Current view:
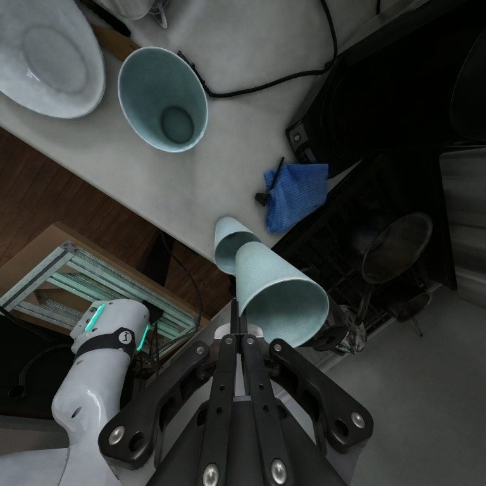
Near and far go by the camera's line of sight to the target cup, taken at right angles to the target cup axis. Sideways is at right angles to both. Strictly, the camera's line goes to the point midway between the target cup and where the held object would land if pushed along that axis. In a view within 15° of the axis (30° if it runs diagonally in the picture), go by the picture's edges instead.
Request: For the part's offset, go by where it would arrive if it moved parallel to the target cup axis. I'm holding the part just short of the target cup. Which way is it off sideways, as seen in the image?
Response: Right.
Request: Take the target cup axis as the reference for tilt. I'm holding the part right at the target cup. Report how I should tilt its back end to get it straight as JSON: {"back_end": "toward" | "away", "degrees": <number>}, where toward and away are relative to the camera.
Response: {"back_end": "away", "degrees": 6}
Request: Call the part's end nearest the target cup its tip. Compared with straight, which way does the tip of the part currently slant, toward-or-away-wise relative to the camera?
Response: Away from the camera
